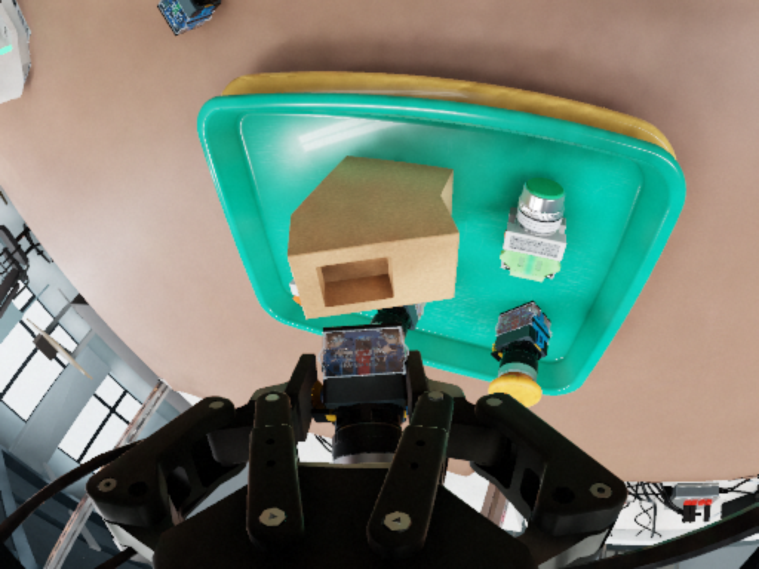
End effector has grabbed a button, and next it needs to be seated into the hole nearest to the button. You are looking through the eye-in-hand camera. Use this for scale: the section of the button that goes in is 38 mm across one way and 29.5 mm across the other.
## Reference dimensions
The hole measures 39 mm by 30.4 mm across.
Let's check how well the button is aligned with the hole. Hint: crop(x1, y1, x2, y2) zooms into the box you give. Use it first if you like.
crop(240, 190, 520, 470)
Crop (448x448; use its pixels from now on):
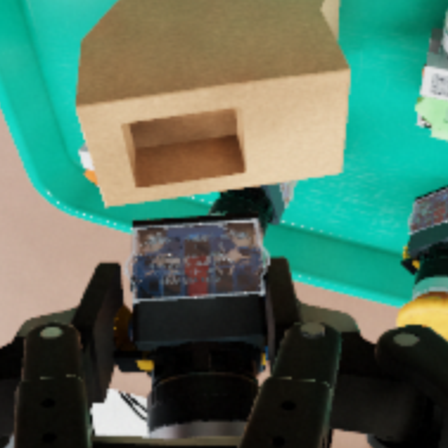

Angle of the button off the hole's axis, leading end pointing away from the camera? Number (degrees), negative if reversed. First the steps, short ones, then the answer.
Leading end at (198, 243)
50 mm back along its center line: (206, 409)
If it were straight, that would be at (220, 401)
The difference has a component of 8.1 px further from the camera
At about 1.51 px/mm, that's 8.1 / 1.51 = 5.4 mm
Its rear end leans asin(5.4 / 50) = 6° that way, so its leading end points nearer to the camera
So: -6

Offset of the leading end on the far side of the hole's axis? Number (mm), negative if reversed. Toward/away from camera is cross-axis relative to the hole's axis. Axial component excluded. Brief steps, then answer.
Leading end at (198, 243), hole at (186, 149)
Gap along the axis ≈ 38.1 mm
Pushed straight in, it lands at (186, 153)
Its miss has a component of 3.3 px further from the camera
Scale that way ≈ 2.18 px/mm
Offset = 3.3 / 2.18 = 1.5 mm
So: +1.5

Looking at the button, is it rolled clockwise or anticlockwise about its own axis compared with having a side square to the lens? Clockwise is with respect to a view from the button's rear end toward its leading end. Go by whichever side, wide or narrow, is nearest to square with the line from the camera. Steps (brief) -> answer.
Across its leading end, its midline runs from (140, 246) to (257, 238)
Square to the camera, that would run from (139, 245) to (257, 240)
So it's rolled about 3° anticlockwise
So: Anticlockwise

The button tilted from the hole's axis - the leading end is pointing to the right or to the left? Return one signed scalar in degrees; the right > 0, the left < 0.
+4

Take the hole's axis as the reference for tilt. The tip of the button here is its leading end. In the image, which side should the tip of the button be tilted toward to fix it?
Left
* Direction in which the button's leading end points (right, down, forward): [-0.06, -0.77, 0.64]
